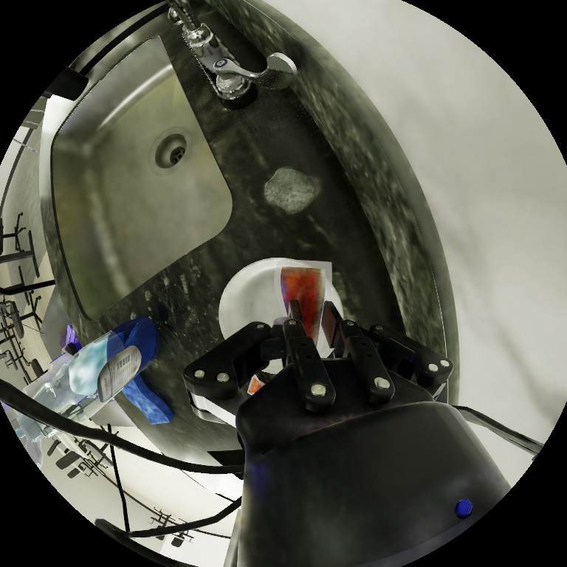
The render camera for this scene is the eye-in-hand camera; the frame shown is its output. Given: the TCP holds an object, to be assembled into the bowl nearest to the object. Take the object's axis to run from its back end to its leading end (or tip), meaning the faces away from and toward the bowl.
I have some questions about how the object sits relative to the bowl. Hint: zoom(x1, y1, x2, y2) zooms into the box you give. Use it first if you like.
zoom(150, 170, 420, 440)
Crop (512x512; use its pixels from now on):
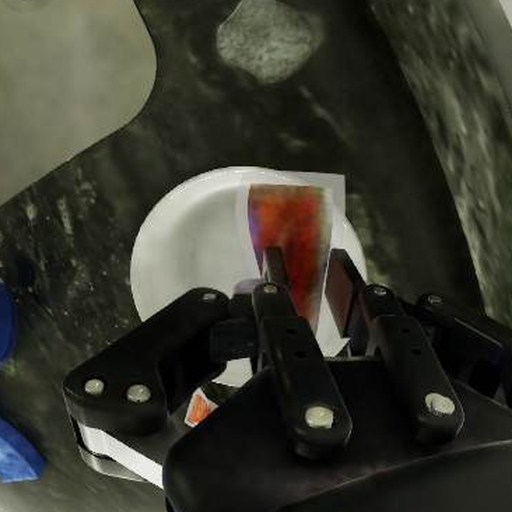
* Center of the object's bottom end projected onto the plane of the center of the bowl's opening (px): [281, 267]
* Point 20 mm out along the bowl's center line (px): [240, 307]
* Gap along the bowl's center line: 14.5 mm
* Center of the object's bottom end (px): [281, 278]
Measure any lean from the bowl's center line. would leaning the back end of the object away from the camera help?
yes
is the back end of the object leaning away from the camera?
no
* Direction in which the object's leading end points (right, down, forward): [-0.03, -0.12, 0.99]
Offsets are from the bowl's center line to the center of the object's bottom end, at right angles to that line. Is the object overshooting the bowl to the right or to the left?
right
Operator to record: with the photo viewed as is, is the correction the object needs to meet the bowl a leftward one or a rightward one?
Leftward
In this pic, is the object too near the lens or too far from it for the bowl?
Too near
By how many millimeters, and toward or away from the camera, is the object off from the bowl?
14.5 mm toward the camera.
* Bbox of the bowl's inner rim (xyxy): [135, 171, 362, 384]
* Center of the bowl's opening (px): [245, 289]
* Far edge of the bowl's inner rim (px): [230, 382]
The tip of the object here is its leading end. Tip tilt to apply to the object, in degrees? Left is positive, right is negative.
-6.0°
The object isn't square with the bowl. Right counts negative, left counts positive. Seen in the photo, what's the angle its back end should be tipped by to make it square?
6.0°
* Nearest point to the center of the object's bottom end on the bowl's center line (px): [242, 302]
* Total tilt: 8.6 degrees
